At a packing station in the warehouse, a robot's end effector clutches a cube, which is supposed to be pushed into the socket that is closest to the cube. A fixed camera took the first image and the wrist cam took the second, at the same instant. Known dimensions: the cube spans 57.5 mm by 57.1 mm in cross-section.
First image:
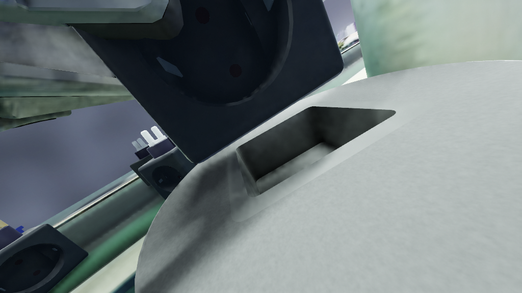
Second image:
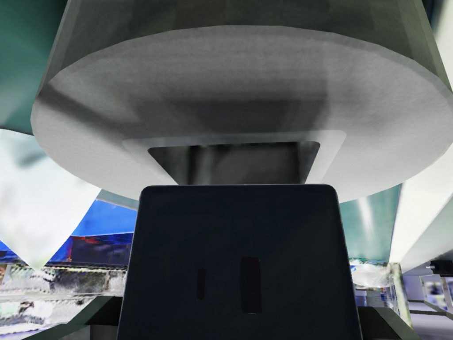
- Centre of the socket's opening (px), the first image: (291, 135)
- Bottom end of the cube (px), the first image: (259, 114)
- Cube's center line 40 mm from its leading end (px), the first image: (205, 26)
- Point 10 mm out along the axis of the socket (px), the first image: (283, 118)
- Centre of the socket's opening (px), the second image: (237, 175)
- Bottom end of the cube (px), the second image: (238, 209)
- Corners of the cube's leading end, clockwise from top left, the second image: (144, 181), (332, 179), (298, 227), (181, 227)
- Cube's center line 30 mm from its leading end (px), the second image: (238, 296)
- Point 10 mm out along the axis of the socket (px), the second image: (237, 197)
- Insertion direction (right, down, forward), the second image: [0.02, -0.93, 0.37]
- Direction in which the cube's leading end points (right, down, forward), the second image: [0.01, -0.90, 0.44]
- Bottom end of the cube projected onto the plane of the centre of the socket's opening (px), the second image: (238, 167)
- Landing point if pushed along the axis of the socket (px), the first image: (274, 144)

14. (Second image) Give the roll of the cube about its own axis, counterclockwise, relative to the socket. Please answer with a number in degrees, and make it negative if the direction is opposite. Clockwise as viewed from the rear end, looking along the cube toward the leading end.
-4

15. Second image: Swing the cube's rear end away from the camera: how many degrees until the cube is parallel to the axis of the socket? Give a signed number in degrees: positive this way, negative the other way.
5

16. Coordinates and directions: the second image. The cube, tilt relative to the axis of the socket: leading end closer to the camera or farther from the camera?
Farther

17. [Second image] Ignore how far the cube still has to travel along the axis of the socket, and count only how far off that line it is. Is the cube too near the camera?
Yes

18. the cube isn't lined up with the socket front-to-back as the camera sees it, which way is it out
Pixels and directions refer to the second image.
forward, toward the camera

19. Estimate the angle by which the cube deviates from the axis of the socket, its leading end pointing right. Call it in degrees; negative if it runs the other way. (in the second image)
-1

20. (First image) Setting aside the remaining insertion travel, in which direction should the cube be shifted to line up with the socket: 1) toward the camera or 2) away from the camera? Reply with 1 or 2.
2
